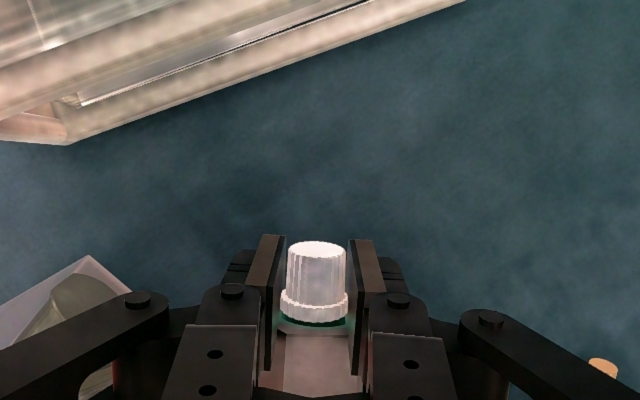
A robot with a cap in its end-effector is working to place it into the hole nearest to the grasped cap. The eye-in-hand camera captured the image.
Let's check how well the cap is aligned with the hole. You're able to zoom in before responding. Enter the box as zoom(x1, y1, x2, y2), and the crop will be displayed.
zoom(250, 210, 390, 350)
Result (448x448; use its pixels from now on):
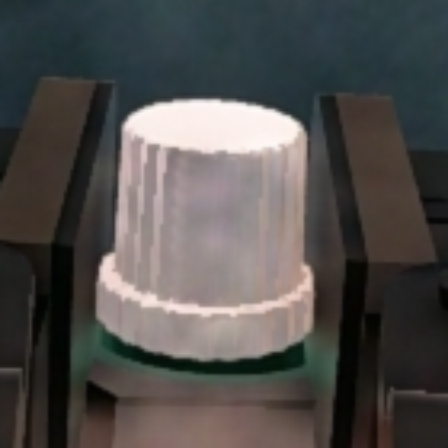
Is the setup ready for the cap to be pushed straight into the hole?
No. Swing the cap's back end 8 degrees to the far side, pivoting on its leading end. Shift the cap 1 mm right and 5 mm to the far side. Then push it straight in.
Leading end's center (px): (205,316)
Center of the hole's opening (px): (209,339)
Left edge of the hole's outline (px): (95,331)
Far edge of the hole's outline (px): (211,308)
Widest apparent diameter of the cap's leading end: 223 px
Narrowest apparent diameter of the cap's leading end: 90 px
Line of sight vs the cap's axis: 67 degrees
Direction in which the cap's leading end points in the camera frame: [-0.05, 0.98, 0.20]
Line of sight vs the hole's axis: 74 degrees
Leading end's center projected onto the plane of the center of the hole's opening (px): (202,356)
